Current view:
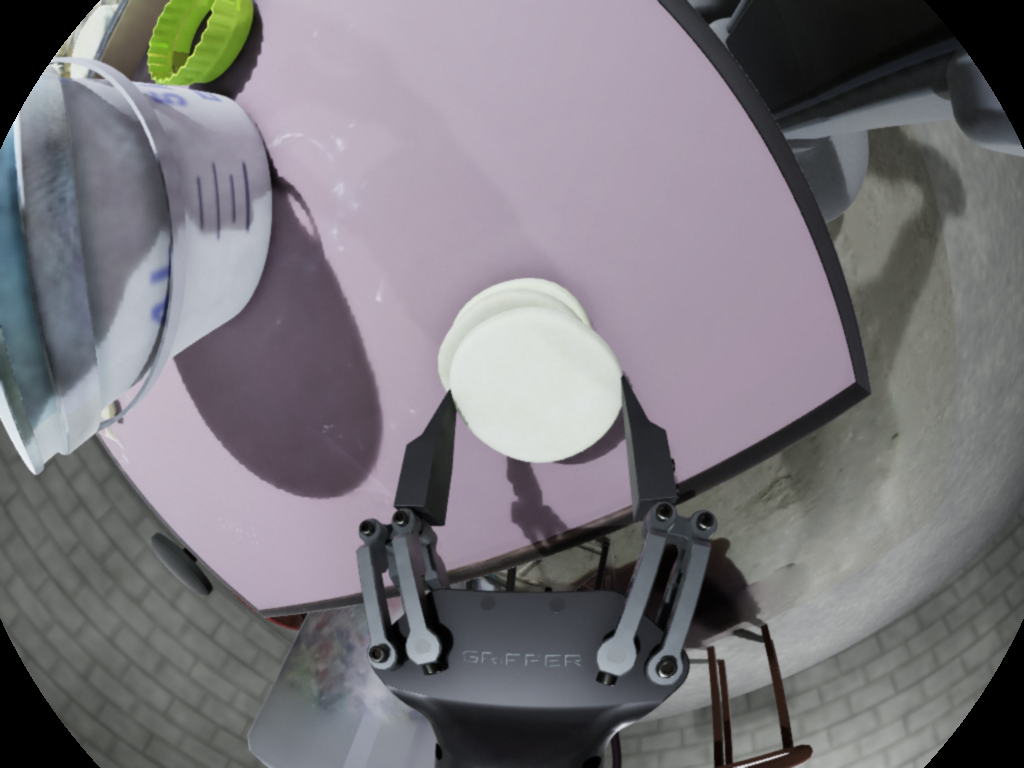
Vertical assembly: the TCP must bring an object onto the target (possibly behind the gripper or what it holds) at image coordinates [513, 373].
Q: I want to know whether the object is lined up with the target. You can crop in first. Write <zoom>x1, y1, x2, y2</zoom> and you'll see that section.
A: <zoom>360, 200, 690, 530</zoom>
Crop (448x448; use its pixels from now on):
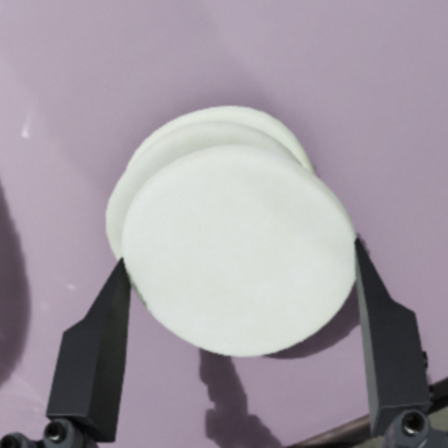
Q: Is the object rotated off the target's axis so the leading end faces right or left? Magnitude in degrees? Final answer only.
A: 3 degrees left
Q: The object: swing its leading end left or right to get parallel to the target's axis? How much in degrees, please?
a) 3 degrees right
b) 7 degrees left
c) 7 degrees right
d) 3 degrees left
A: a
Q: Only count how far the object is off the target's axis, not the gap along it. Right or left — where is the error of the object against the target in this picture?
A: Right
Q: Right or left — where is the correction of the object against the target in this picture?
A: Left
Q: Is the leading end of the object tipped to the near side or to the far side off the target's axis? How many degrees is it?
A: 1 degree to the near side
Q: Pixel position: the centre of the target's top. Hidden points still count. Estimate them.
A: (208,235)
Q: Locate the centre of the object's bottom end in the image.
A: (239,252)
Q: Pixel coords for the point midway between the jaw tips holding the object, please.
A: (238,242)
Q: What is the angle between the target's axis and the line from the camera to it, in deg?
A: 27
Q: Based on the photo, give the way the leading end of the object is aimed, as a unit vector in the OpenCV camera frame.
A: [0.11, -0.49, 0.86]
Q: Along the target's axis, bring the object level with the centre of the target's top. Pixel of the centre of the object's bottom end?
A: (242,241)
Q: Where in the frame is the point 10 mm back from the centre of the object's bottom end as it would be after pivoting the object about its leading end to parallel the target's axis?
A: (236,267)
